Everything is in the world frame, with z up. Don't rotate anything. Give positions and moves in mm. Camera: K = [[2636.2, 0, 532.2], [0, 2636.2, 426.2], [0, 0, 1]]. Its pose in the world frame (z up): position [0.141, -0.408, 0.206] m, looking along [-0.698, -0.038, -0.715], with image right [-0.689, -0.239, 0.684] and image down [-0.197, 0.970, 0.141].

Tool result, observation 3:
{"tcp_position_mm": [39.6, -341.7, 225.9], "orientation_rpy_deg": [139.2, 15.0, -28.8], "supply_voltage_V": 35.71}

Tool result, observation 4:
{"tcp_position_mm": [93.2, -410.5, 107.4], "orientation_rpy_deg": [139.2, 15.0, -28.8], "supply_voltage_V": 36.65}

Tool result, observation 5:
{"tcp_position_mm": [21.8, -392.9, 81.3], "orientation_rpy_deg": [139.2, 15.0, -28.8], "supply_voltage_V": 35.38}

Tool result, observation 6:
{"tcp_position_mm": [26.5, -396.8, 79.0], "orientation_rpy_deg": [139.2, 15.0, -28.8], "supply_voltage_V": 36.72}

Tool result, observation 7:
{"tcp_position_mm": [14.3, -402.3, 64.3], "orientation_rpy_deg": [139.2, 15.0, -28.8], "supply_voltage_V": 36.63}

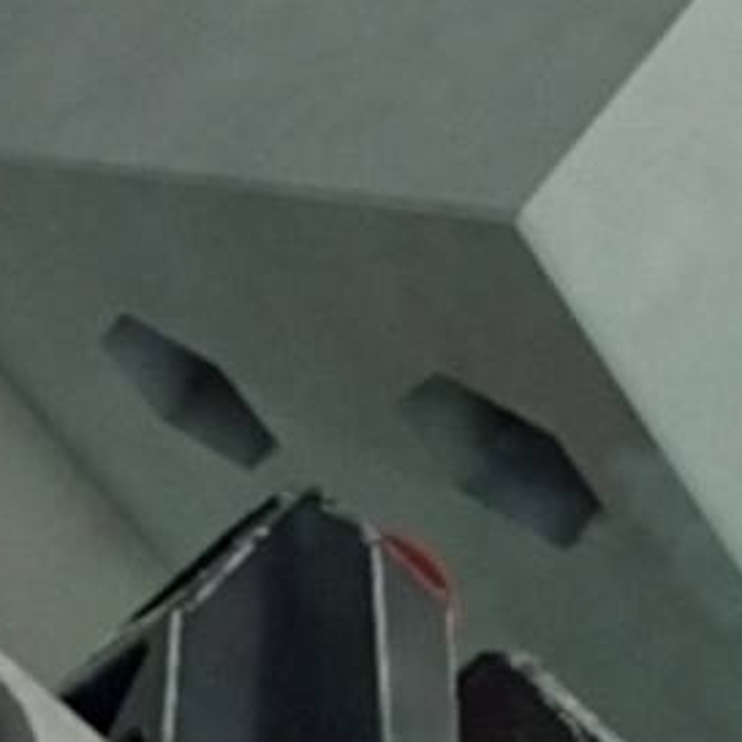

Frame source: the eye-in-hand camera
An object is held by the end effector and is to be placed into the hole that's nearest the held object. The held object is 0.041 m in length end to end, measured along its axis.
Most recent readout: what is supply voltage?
36.63 V

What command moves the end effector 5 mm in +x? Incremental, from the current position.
[5.0, 0.0, 0.0]

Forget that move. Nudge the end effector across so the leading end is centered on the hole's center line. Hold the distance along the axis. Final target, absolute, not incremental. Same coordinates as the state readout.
[15.9, -403.3, 68.0]
